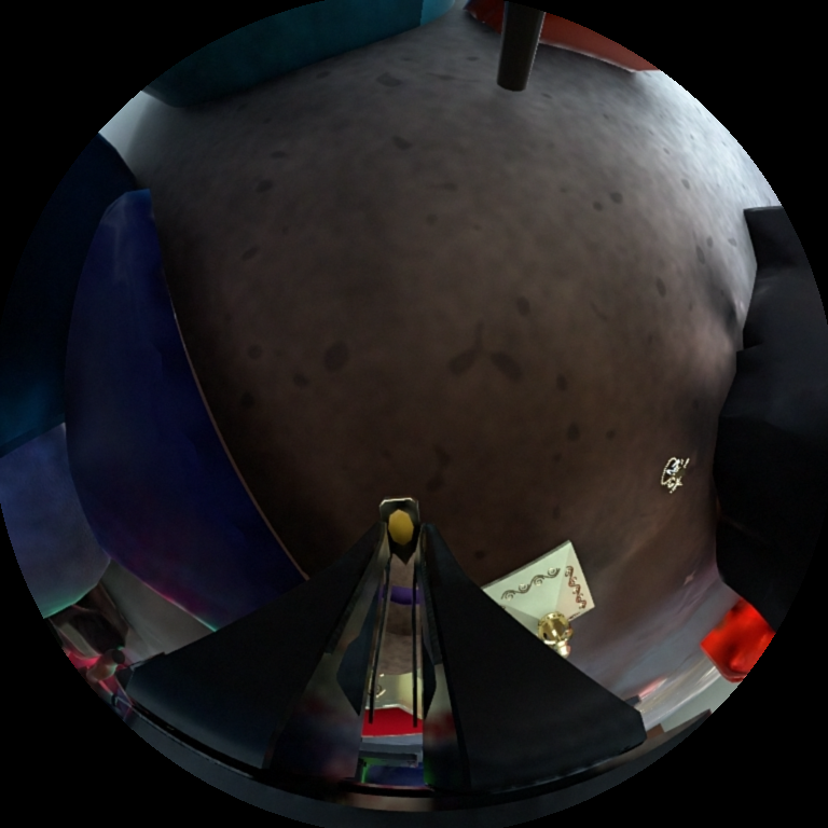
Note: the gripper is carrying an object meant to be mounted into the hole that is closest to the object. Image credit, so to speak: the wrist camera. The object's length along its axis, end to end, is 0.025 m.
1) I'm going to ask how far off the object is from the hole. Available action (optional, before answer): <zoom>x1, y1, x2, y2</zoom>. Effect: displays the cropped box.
<zoom>320, 440, 530, 650</zoom>
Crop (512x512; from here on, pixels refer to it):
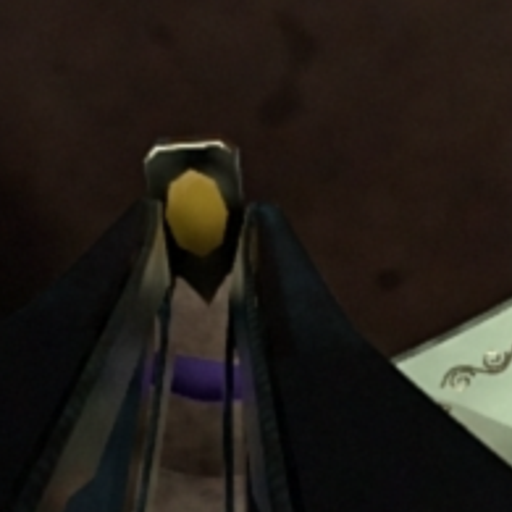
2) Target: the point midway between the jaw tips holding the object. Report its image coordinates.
(199, 241)
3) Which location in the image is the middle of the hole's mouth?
(201, 380)
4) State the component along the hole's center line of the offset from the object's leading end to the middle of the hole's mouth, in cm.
2.45 cm
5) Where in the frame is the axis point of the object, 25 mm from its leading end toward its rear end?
(189, 139)
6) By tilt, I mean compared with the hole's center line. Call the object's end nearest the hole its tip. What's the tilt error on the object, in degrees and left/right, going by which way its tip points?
17° right
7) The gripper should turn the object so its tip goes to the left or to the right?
So the tip goes to the left.
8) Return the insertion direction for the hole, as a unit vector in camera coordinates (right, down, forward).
[-0.19, 0.96, 0.21]
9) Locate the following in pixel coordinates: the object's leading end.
(209, 302)
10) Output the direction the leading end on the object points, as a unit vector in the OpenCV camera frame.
[0.09, 0.99, 0.08]
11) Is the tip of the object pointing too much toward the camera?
Yes
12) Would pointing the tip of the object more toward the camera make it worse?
Yes
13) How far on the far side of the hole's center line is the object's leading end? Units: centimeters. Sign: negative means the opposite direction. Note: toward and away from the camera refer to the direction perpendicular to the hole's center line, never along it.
-0.75
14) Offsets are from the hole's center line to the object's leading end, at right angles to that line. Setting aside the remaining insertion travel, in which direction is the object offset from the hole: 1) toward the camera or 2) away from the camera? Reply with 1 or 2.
1
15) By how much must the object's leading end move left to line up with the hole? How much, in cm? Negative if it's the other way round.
-0.19
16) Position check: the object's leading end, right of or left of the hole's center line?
Left
